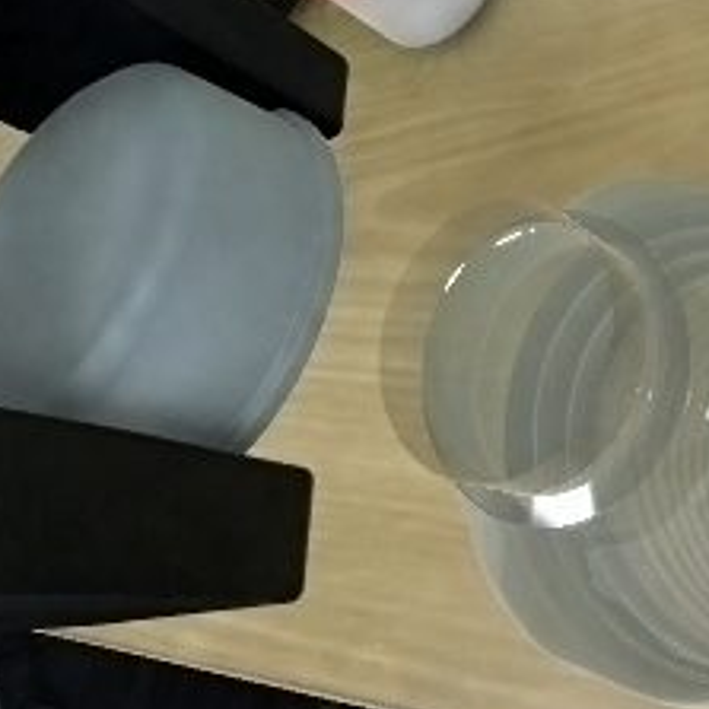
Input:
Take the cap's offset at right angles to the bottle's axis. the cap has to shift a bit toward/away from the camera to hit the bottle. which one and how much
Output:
toward, 10 mm
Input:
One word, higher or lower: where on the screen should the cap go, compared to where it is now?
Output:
higher
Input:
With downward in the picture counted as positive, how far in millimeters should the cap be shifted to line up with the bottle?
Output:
-5 mm
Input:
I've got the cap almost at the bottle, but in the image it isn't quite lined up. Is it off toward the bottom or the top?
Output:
bottom
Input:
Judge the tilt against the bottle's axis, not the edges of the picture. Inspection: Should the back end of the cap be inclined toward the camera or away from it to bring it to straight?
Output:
The back end should be inclined 3.6° toward the camera.
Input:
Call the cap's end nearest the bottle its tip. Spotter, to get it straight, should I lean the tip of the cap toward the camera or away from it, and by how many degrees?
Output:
Away from the camera, 3.6°
